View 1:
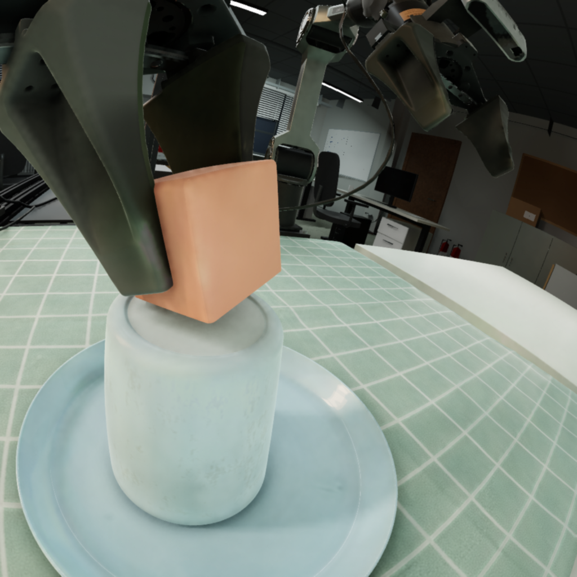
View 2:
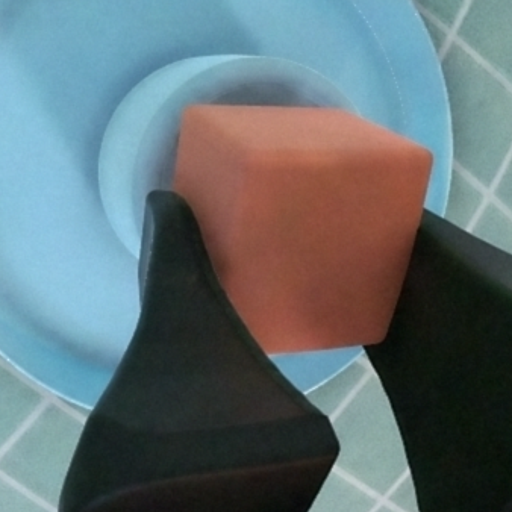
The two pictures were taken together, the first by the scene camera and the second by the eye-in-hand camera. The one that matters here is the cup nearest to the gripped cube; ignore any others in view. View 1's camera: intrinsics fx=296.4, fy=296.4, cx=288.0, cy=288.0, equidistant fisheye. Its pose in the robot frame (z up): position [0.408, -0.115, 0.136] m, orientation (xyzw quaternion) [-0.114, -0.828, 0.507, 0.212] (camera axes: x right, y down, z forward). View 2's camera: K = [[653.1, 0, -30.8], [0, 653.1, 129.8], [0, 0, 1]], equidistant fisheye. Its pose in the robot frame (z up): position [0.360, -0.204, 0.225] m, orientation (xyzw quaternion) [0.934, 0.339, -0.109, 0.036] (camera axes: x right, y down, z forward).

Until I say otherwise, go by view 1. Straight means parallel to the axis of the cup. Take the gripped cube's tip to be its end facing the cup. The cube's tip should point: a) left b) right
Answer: a
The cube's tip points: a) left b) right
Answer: b
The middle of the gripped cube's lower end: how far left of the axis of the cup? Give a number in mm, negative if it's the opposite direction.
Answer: -2
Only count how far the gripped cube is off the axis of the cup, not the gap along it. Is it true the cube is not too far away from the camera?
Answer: No
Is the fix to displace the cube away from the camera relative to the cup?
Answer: No
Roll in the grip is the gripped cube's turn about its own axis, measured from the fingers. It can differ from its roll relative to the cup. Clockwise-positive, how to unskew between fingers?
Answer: -5°
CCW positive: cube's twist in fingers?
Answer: -5°
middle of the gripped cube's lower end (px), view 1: [208, 282]
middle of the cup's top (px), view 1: [196, 311]
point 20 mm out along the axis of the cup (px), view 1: [204, 250]
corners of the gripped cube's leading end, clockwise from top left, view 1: [131, 295], [206, 256], [286, 269], [210, 324]
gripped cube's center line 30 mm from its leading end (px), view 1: [193, 183]
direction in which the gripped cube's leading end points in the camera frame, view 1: [0.06, 0.90, 0.44]
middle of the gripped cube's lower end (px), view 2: [255, 192]
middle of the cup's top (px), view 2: [262, 190]
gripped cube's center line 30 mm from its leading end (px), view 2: [318, 255]
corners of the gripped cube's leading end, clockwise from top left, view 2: [179, 100], [346, 109], [316, 272], [159, 274]
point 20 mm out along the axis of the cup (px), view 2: [286, 199]
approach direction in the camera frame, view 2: [0.23, 0.01, 0.97]
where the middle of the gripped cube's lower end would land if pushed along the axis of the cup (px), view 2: [246, 189]
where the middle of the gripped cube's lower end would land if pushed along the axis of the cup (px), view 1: [204, 307]
